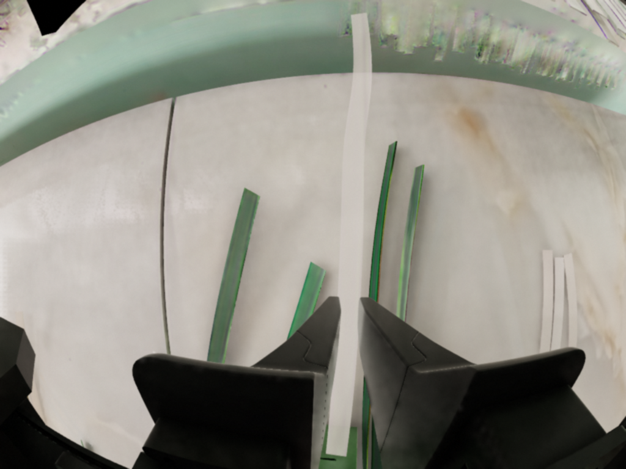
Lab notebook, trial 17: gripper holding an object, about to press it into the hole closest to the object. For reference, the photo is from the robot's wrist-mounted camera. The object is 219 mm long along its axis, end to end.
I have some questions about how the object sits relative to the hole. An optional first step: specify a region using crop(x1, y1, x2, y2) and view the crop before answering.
crop(290, 359, 400, 469)
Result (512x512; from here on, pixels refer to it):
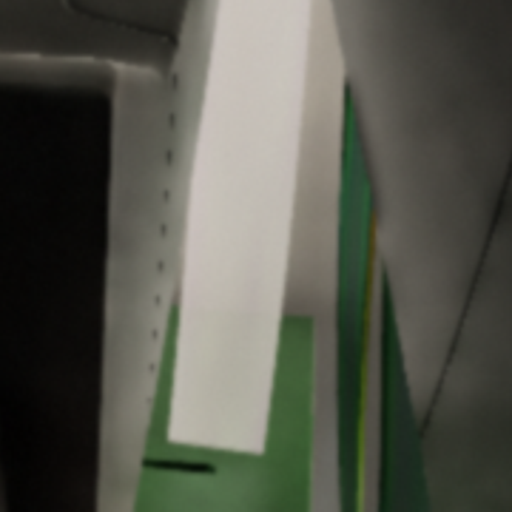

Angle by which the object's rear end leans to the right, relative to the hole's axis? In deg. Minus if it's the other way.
1

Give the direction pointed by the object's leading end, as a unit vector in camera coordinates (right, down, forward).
[-0.08, 0.99, -0.13]

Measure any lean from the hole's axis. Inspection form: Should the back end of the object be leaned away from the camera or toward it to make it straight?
The back end should be leaned 2° away from the camera.

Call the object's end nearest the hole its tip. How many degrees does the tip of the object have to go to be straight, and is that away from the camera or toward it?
2°, toward the camera

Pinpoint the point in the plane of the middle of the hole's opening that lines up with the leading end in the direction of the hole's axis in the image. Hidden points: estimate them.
(214, 454)

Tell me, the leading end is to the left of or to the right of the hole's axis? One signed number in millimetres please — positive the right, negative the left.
4.9

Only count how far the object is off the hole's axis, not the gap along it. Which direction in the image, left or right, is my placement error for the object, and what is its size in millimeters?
Right, 4.9 mm

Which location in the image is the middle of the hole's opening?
(159, 463)

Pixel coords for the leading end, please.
(215, 447)

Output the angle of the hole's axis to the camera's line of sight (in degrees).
55°

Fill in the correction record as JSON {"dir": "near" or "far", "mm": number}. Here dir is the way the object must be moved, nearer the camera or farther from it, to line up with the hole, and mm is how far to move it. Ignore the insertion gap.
{"dir": "near", "mm": 2.5}

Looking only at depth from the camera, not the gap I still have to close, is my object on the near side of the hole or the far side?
It's on the far side.
